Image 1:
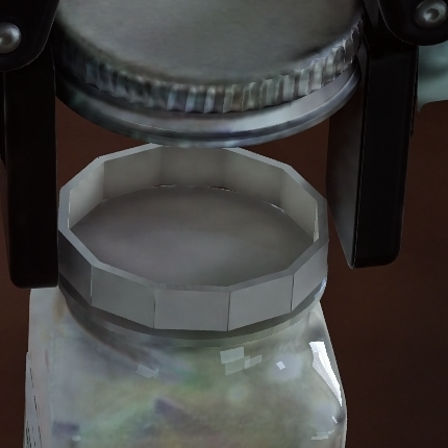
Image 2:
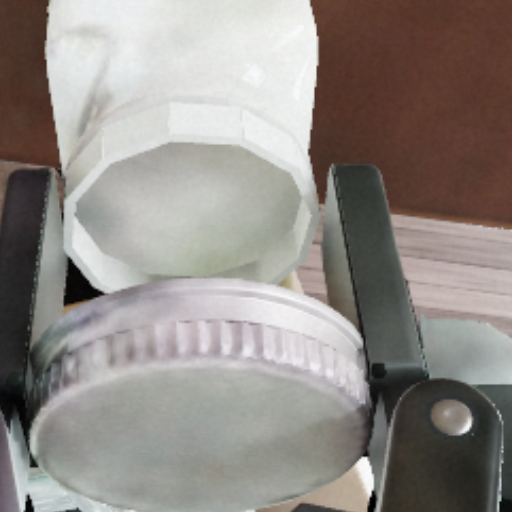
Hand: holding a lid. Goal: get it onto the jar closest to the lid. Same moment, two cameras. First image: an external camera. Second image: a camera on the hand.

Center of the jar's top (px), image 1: (193, 213)
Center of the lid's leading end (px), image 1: (199, 53)
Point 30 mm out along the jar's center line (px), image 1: (203, 26)
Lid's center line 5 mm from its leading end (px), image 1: (201, 22)
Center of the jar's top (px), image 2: (190, 232)
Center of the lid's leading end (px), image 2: (197, 377)
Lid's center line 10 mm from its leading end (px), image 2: (200, 448)
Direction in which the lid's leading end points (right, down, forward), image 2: [-0.03, -0.78, 0.63]
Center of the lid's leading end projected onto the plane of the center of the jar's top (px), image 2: (188, 232)
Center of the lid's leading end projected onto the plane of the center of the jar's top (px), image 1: (191, 214)

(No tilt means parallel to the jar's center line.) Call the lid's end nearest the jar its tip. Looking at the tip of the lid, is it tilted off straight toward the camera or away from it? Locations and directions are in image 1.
Away

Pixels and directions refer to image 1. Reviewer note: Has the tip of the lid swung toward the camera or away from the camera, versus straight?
The tip has swung 4.2° away from the camera.

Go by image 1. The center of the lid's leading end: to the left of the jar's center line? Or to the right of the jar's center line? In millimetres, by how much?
0.3 mm left

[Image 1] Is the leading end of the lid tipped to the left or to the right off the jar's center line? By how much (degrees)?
0.3° left

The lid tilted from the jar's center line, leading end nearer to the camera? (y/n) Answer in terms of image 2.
Yes

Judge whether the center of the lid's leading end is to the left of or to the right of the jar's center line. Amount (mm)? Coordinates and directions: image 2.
0.3 mm left

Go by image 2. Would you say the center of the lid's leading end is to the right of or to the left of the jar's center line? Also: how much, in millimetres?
0.3 mm left
